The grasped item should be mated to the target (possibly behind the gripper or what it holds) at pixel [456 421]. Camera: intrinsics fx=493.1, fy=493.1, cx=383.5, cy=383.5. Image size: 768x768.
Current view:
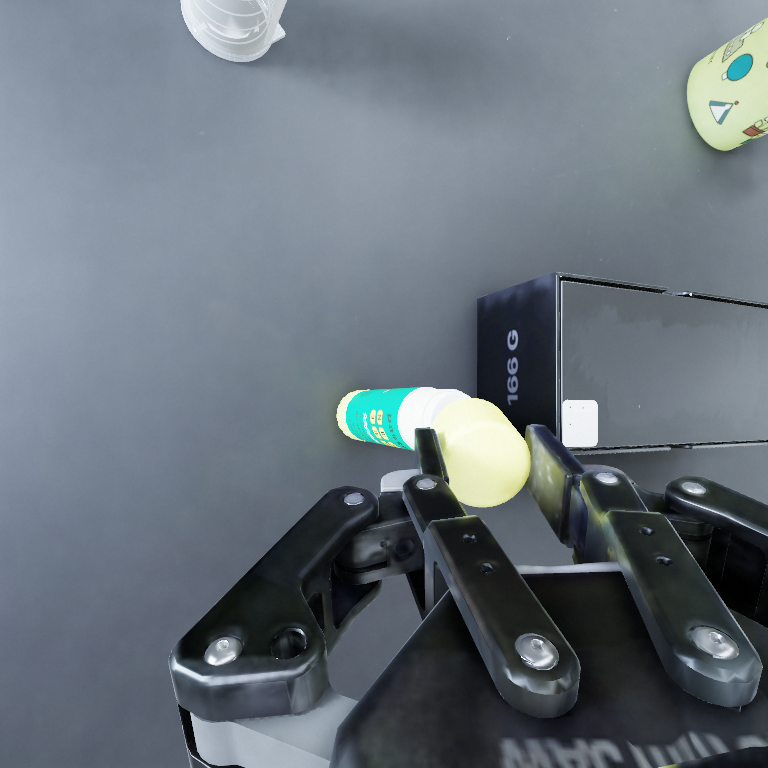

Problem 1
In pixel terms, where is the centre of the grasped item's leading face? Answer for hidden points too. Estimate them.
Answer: [469, 436]
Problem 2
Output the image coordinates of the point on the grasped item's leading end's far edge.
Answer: [508, 444]
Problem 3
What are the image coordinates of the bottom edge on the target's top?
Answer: [454, 452]
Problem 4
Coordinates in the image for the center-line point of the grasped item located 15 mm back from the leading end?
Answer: [477, 450]
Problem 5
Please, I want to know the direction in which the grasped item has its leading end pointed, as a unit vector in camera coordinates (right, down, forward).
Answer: [-0.01, -0.23, 0.97]
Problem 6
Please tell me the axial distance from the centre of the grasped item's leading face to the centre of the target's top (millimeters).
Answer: 11.6
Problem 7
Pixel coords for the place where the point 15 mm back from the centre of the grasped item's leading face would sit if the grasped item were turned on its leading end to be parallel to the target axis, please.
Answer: [493, 439]
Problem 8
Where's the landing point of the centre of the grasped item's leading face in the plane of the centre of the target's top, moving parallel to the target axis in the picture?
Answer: [453, 434]
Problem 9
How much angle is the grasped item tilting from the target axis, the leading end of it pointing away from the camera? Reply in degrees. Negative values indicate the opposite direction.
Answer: 22
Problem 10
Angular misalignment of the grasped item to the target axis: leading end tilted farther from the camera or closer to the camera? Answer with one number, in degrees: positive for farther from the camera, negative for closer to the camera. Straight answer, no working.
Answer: 22
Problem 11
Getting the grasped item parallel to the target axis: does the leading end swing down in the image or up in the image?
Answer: down
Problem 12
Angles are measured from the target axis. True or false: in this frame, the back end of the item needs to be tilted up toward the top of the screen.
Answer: True
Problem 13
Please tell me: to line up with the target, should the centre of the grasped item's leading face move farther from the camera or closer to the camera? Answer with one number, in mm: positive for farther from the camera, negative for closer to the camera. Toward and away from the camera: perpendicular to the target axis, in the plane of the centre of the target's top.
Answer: 1.0
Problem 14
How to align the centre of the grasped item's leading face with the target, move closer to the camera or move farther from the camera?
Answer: farther
